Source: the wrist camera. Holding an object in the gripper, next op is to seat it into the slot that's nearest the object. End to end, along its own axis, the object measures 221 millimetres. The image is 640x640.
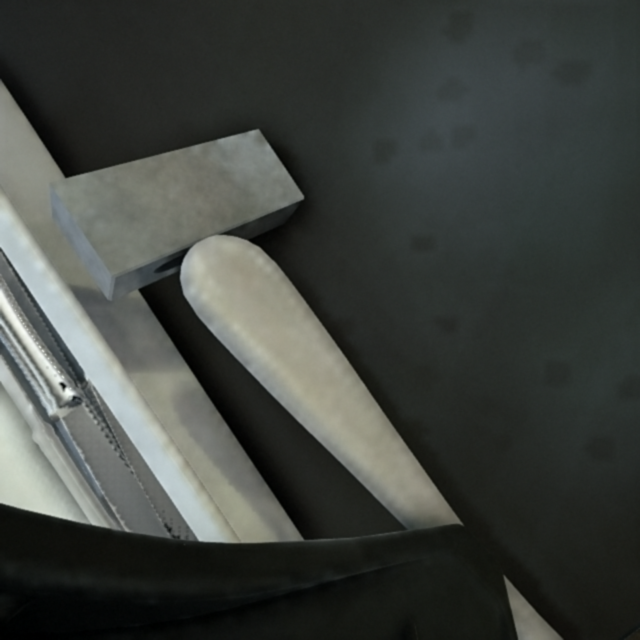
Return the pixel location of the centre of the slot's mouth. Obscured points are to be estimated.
[196, 253]

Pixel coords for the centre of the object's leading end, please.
[200, 241]

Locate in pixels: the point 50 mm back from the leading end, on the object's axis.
[360, 431]

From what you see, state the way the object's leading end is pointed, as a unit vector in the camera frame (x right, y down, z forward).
[-0.64, -0.76, 0.02]

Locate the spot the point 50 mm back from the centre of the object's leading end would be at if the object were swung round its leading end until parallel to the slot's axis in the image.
[338, 446]

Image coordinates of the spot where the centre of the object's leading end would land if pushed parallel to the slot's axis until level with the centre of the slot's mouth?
[194, 232]

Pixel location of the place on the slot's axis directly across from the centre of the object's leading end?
[201, 261]

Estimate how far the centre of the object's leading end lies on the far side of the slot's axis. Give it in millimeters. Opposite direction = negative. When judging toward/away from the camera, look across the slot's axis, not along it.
-13

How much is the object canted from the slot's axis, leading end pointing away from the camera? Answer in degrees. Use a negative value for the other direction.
2

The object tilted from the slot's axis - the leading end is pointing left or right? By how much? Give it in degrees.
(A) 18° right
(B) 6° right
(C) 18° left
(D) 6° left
D

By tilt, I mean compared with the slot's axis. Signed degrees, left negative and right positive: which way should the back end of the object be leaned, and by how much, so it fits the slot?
-6°

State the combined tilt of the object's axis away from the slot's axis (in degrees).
6°
